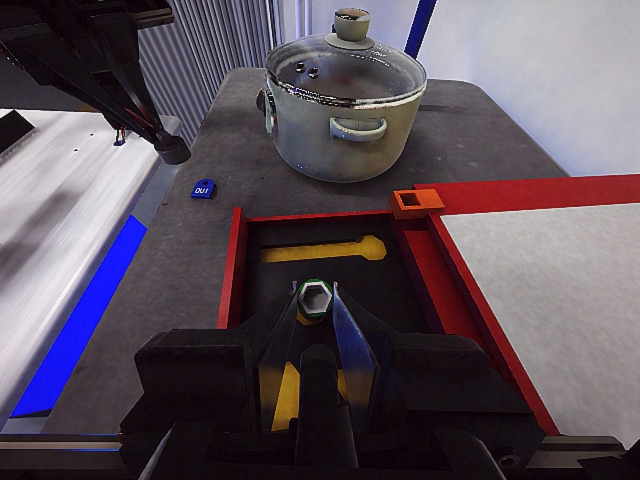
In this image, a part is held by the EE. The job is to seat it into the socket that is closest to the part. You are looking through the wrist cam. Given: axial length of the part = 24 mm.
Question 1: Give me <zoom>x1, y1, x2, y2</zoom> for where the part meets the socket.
<zoom>270, 260, 370, 360</zoom>
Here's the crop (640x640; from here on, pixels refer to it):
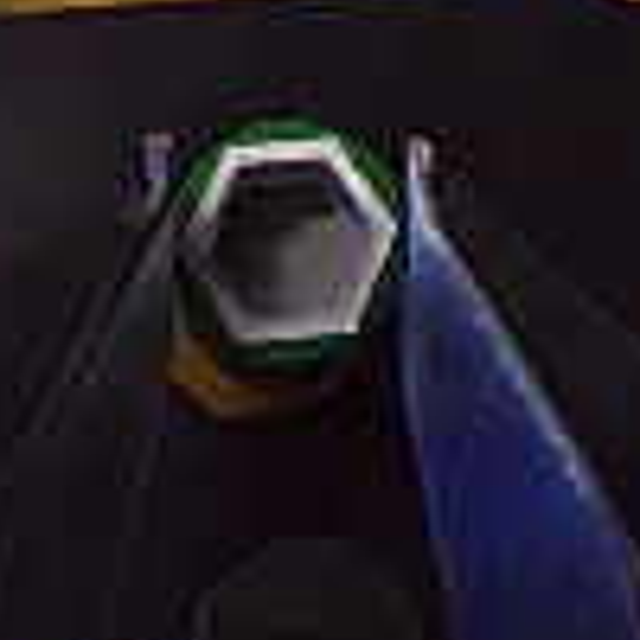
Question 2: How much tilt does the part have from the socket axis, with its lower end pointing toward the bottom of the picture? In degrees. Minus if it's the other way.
-5
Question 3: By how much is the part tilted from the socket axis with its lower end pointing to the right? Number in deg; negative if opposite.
0
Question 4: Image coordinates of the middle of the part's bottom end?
[283, 282]
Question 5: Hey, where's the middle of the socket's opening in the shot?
[254, 297]
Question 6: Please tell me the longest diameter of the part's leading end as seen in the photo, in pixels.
212
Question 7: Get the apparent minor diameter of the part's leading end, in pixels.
204
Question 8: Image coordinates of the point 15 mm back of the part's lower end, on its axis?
[286, 255]
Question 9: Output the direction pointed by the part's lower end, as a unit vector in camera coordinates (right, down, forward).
[-0.05, 0.46, 0.89]
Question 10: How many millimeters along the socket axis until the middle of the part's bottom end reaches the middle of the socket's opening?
Unclear when looking along the axis: probably 0 to 11 mm. A side view would settle it.
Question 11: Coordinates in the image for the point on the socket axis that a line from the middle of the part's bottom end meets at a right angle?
[255, 281]
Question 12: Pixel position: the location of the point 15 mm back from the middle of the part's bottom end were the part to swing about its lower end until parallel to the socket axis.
[287, 243]
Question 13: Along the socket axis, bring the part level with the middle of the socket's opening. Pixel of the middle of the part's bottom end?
[281, 298]
